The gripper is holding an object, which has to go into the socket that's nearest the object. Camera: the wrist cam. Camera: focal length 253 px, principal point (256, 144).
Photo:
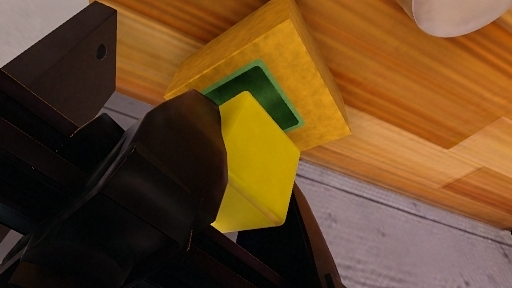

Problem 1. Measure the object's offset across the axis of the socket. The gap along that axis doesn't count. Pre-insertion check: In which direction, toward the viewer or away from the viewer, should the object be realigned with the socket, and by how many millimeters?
Away from the viewer, 2.5 mm
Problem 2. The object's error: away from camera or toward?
Toward the camera.
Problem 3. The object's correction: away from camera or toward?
Away from the camera.
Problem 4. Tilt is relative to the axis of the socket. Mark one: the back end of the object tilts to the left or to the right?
left
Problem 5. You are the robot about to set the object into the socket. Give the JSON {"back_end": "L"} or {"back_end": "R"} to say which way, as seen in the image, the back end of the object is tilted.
{"back_end": "L"}
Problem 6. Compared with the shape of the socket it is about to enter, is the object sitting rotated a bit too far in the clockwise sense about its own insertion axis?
No
